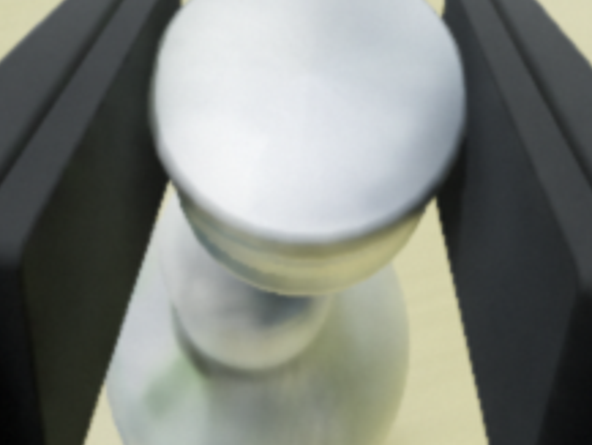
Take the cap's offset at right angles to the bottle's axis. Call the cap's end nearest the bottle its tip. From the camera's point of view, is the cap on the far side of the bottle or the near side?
The near side

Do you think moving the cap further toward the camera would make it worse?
Yes

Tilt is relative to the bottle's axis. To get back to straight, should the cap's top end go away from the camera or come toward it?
Away

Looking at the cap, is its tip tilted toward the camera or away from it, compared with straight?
away

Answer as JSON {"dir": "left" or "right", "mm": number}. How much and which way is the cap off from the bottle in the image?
{"dir": "right", "mm": 6.9}

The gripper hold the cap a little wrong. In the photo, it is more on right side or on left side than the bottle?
Right side
